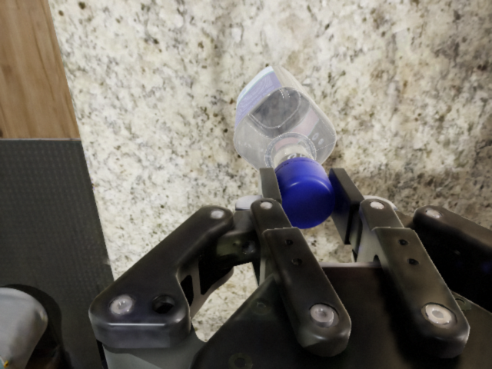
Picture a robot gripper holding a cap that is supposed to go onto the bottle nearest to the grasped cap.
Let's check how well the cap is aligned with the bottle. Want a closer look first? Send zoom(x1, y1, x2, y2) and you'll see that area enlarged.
zoom(250, 120, 350, 220)
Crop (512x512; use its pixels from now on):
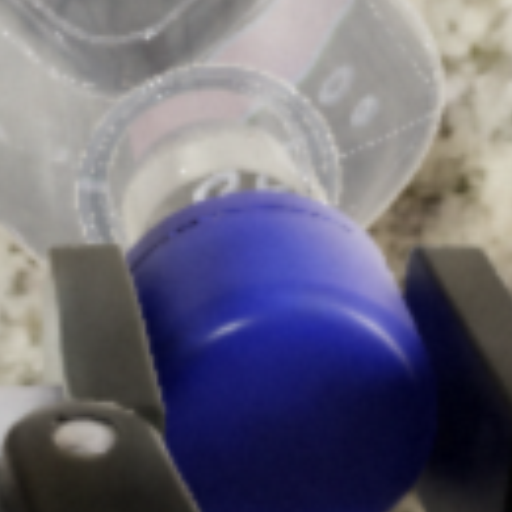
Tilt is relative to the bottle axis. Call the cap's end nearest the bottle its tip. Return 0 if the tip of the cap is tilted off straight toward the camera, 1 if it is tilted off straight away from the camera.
0
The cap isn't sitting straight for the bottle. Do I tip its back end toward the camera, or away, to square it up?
Toward
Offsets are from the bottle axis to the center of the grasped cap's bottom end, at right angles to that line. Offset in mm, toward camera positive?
1.7 mm
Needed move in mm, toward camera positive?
-1.7 mm
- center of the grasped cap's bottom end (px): [246, 324]
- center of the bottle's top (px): [230, 260]
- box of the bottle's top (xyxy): [118, 155, 343, 359]
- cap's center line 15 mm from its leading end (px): [270, 401]
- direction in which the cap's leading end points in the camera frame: [-0.01, -0.49, 0.87]
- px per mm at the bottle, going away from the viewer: 8.0
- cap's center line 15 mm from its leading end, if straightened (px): [269, 395]
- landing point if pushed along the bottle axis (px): [222, 248]
